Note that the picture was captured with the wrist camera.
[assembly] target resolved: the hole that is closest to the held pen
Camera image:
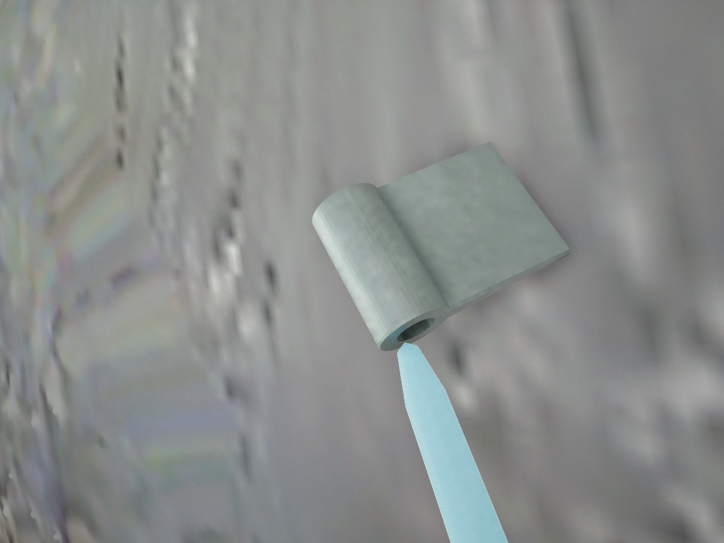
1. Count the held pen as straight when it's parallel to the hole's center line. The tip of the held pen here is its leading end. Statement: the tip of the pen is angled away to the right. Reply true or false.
true
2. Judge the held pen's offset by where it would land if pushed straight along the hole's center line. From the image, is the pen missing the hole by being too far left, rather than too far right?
Yes
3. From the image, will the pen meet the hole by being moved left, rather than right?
No
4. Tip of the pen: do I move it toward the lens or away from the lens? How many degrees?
Toward the lens, 17°
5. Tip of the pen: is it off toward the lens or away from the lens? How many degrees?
Away from the lens, 17°
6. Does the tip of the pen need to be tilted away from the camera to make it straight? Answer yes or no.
no
